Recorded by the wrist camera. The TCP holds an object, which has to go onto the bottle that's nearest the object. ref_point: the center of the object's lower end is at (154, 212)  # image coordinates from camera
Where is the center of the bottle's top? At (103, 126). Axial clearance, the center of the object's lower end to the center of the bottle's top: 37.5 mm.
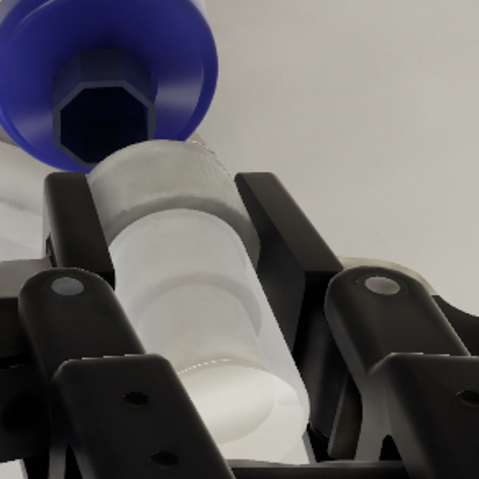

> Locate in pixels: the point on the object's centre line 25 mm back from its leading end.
(182, 300)
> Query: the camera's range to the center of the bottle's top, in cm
20.5 cm
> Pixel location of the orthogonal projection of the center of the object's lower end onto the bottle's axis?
(112, 235)
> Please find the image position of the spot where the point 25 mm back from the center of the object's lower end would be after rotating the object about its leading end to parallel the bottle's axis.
(168, 309)
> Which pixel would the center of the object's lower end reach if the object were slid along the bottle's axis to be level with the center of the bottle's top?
(139, 104)
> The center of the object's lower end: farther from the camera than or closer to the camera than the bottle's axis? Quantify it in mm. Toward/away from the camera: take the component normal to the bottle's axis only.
4 mm closer
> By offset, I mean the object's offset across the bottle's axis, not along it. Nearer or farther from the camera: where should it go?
farther
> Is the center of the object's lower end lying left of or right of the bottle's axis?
right
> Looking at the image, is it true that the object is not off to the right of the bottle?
No
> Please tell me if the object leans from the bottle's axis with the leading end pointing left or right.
left
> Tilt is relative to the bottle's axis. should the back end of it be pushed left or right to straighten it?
left
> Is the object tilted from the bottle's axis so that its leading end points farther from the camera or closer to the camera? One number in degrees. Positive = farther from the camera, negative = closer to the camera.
3.1
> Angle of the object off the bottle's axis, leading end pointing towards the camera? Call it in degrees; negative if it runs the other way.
-3.1
